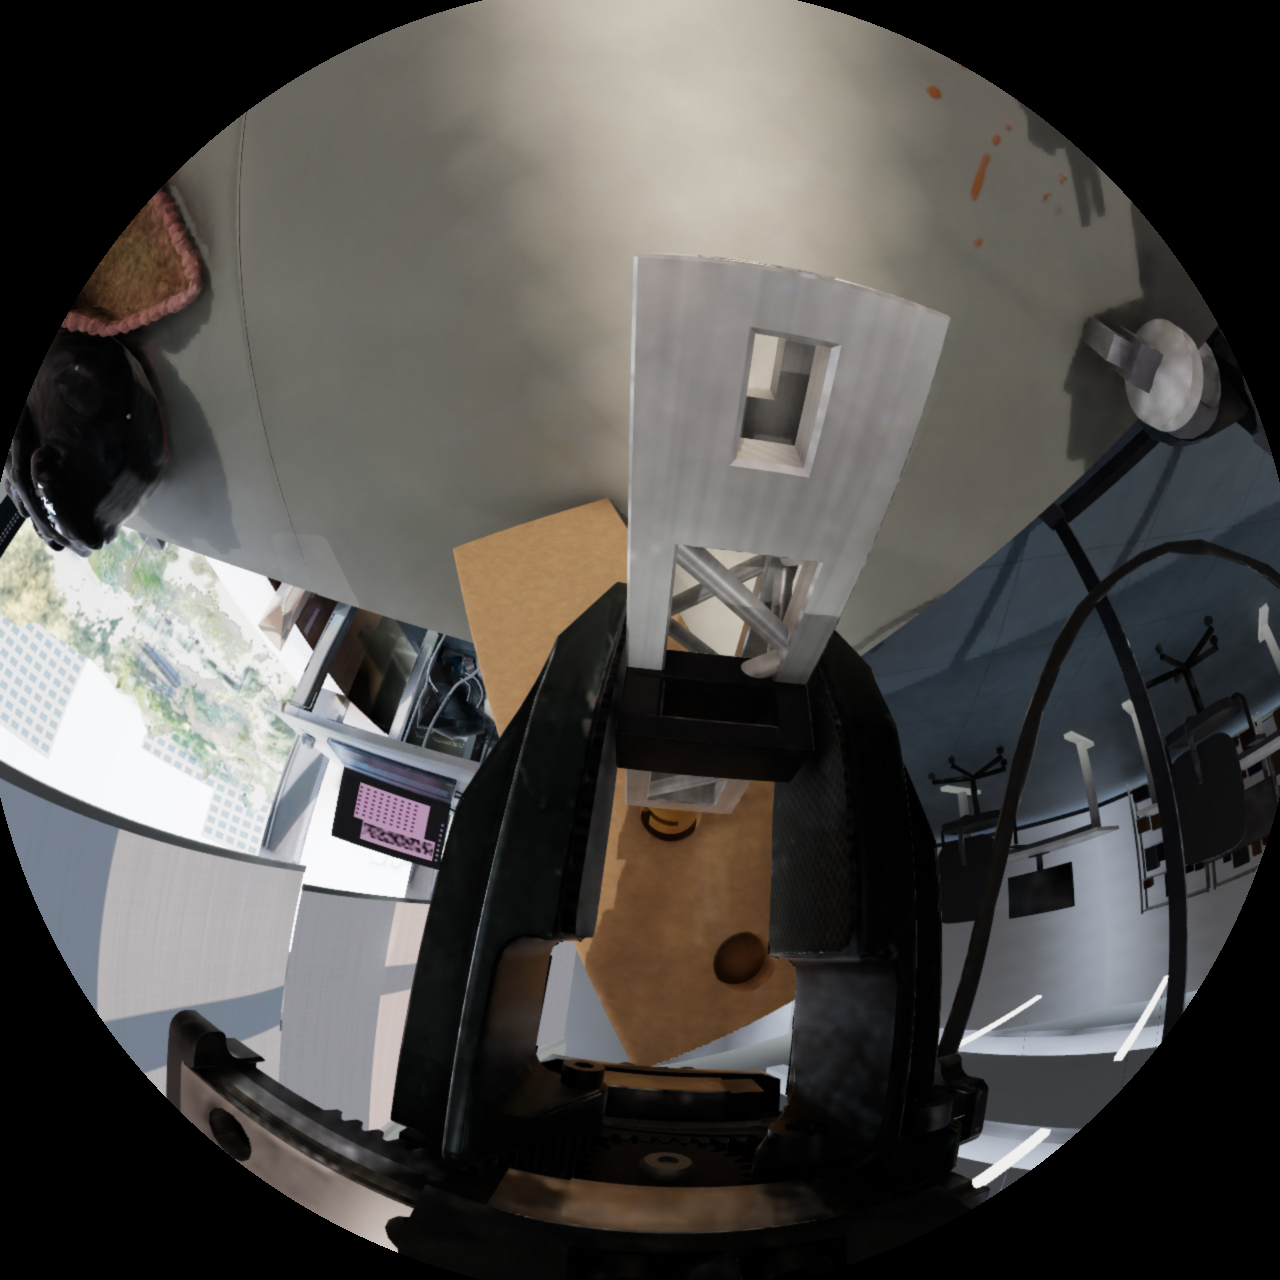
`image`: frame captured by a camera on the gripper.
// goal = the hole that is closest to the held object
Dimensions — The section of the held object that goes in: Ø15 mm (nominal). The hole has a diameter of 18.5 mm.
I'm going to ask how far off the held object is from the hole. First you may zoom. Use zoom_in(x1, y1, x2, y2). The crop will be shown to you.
zoom_in(580, 660, 780, 860)
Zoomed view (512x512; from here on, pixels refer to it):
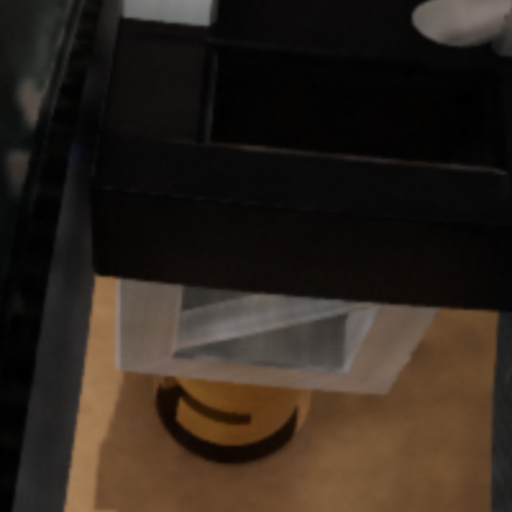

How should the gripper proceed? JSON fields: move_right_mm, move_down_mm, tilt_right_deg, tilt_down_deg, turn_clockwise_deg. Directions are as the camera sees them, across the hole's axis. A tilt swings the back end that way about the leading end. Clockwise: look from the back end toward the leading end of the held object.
{"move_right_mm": 0.9, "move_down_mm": -1.8, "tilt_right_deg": -2, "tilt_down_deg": 7, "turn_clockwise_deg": 0}
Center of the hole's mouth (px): (232, 387)
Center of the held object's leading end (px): (230, 381)
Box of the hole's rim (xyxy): [153, 313, 310, 463]
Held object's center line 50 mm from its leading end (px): (292, 142)
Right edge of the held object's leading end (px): (300, 380)
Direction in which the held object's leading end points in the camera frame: [-0.03, 0.65, 0.76]
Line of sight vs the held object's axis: 20.1 degrees
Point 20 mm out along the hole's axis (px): (243, 348)
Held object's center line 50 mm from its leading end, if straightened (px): (271, 227)
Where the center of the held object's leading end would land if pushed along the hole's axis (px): (225, 402)
